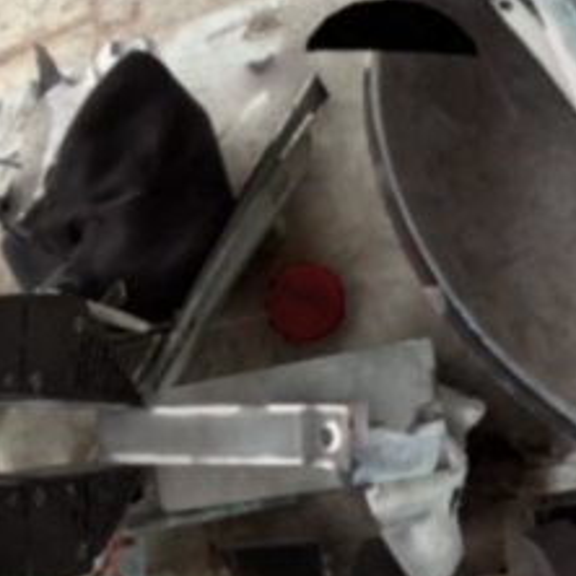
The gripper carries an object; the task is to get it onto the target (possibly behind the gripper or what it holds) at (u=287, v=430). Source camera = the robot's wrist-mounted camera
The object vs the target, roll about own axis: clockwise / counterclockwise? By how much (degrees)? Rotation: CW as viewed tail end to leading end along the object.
9.5° clockwise
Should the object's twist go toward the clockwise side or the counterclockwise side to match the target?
counterclockwise
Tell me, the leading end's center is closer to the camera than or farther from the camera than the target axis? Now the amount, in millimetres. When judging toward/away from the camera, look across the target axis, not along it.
11.8 mm farther
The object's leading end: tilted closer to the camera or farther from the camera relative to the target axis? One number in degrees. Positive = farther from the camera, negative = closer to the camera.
8.0
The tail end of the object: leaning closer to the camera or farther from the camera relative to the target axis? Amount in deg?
8.0° closer
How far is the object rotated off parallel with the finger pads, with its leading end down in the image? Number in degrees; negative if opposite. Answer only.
-4.1
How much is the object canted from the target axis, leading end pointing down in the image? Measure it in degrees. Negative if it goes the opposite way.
-2.4
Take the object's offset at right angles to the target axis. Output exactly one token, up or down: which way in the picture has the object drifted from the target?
up
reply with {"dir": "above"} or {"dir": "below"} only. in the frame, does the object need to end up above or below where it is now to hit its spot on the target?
{"dir": "below"}
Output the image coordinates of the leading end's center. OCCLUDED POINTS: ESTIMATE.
(251, 424)
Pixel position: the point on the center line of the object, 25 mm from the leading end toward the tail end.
(241, 428)
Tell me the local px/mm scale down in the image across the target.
2.4
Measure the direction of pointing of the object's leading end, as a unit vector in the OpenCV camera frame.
[0.03, -0.09, 1.00]
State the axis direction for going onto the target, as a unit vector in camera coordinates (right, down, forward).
[0.17, -0.08, 0.98]
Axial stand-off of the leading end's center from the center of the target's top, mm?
Can't tell exactly when looking along the axis: about 0 to 23 mm. A look from the side would help.
